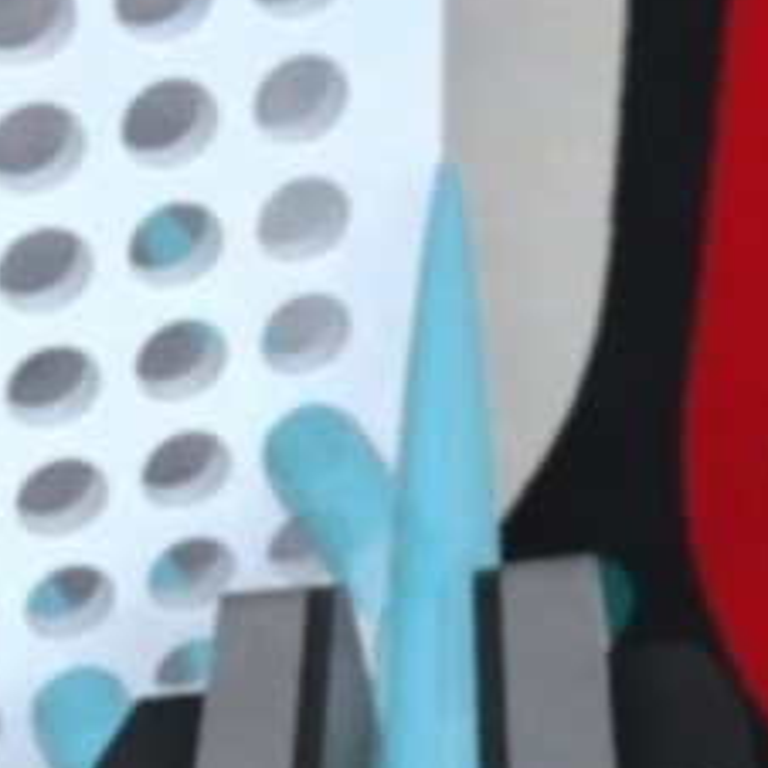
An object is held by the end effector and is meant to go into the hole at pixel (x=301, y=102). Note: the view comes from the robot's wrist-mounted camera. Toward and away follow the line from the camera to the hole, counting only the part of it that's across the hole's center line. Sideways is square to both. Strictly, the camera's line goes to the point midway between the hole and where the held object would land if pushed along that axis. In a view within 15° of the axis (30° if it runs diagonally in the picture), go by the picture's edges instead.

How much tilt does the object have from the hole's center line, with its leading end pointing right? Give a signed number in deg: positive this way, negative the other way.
21.9
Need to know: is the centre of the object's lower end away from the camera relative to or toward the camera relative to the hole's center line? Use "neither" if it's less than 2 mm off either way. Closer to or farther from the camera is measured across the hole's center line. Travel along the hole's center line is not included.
Away
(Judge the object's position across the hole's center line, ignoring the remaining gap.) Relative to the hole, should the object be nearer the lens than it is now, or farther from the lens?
Nearer
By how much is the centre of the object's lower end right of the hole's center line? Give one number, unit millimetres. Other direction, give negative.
5
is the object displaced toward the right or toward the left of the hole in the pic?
toward the right
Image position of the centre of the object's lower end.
(446, 166)
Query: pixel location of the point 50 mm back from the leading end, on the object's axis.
(443, 616)
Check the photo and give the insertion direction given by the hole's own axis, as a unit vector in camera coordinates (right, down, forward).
[-0.35, -0.49, 0.79]
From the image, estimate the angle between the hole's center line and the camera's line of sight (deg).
32.8 degrees
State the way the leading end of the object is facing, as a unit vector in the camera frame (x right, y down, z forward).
[0.05, -0.61, 0.79]
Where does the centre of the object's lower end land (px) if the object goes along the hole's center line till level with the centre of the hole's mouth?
(399, 115)
